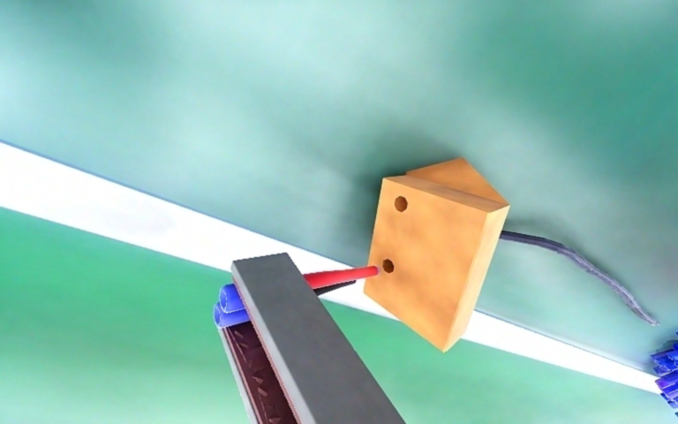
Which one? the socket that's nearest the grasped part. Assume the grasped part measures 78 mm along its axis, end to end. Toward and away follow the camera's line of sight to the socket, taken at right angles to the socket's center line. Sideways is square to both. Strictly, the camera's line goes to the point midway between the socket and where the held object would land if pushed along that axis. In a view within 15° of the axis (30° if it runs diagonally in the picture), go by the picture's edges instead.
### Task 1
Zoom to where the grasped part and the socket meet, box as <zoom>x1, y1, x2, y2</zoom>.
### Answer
<zoom>320, 230, 420, 330</zoom>
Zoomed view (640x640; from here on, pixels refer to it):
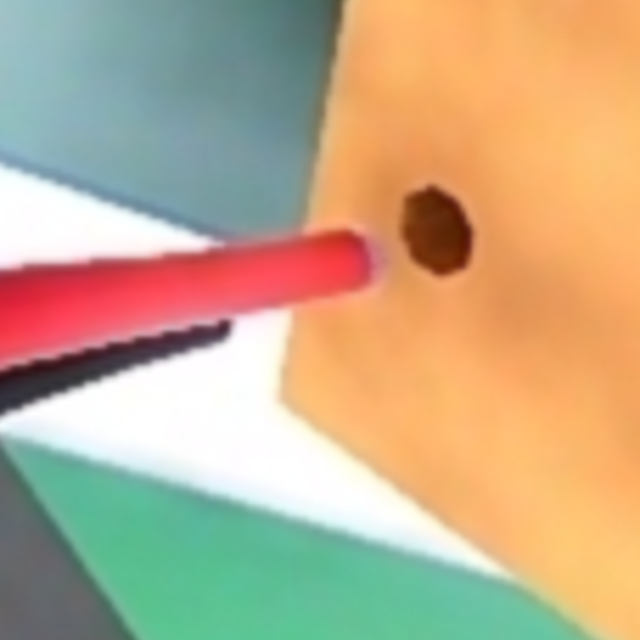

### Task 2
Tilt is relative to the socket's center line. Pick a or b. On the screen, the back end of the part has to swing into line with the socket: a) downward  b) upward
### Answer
a

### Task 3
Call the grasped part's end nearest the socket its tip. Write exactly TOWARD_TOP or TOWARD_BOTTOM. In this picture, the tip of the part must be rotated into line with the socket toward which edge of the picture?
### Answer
TOWARD_TOP

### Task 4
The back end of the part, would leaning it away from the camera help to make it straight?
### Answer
Yes

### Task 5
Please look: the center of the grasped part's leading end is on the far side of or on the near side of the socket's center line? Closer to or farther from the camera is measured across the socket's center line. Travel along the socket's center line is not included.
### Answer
Far side

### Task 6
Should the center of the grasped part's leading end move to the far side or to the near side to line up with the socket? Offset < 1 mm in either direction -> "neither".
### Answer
Near side
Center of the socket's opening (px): (435,231)
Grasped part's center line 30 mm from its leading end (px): (90,319)
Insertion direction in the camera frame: [0.74, -0.15, 0.65]
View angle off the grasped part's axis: 42 degrees
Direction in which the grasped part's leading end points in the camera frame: [0.75, -0.01, 0.67]
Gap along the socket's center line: 2 mm
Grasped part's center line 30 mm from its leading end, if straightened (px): (91,379)
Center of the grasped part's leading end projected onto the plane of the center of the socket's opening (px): (386,250)
